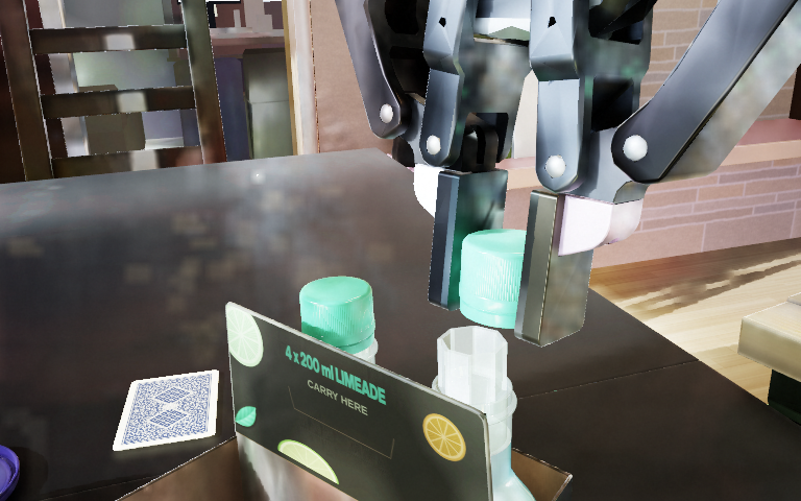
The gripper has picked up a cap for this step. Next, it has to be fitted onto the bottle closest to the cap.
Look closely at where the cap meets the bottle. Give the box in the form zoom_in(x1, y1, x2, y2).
zoom_in(340, 200, 630, 490)
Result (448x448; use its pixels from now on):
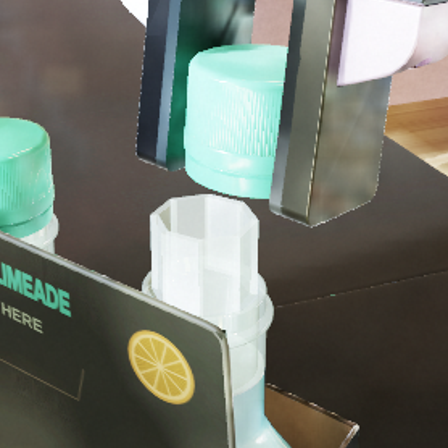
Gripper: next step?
Swing the cap's top 2° left and 3° closer to the camera, pivoting on its leading end. Move the cap 9.3 mm left and 11.0 mm farther from the camera. Then slide it straight on.
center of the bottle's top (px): (203, 217)
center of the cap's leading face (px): (256, 170)
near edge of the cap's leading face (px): (257, 198)
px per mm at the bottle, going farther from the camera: 2.4
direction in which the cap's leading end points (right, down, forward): [-0.01, 0.96, 0.29]
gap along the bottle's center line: 14.9 mm
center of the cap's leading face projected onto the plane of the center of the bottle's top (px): (254, 246)
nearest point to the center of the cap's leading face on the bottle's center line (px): (203, 144)
